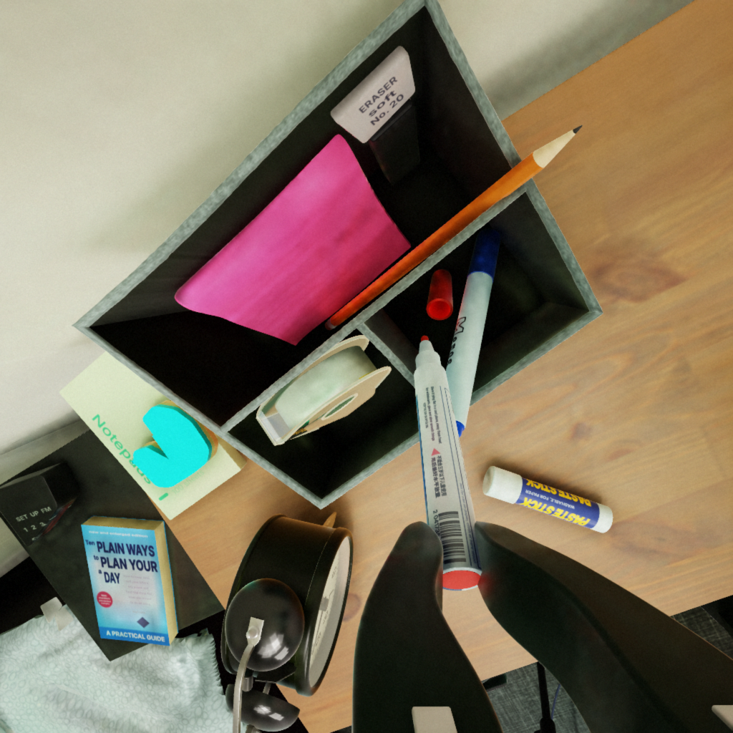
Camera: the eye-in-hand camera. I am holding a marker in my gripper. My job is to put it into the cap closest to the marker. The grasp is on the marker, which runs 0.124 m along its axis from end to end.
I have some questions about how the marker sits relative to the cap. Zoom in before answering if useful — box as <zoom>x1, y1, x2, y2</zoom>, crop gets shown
<zoom>360, 280, 480, 400</zoom>
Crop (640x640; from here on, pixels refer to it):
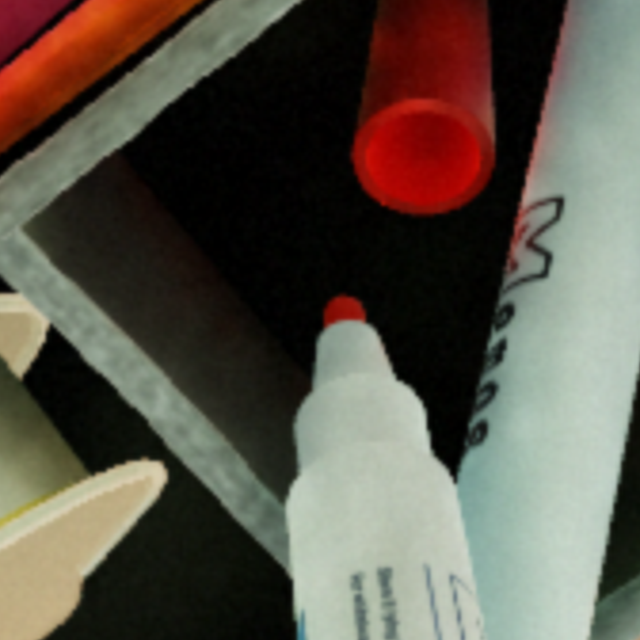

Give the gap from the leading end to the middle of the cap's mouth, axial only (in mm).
29 mm

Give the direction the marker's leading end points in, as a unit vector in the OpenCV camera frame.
[0.02, -0.65, 0.76]

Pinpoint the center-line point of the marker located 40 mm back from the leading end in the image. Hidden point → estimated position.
(383, 588)

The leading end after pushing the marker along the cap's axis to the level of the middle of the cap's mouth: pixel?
(359, 137)

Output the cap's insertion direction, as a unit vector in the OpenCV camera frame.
[0.16, -0.67, 0.72]

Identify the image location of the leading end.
(342, 307)

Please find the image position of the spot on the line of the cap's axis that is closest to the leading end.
(412, 330)

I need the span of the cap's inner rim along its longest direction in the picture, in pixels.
114 px

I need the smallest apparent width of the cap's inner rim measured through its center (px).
92 px

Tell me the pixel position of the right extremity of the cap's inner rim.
(480, 162)

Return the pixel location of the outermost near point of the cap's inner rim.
(427, 111)

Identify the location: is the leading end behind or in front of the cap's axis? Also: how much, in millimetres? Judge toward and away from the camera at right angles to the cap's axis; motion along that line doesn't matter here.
In front, 2 mm

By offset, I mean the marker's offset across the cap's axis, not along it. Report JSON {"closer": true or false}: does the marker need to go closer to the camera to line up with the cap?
{"closer": false}

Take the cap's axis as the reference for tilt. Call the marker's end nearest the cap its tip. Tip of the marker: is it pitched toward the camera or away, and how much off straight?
Away, 2°

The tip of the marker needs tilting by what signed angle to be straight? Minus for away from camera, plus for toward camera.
+2°

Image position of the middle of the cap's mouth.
(423, 158)
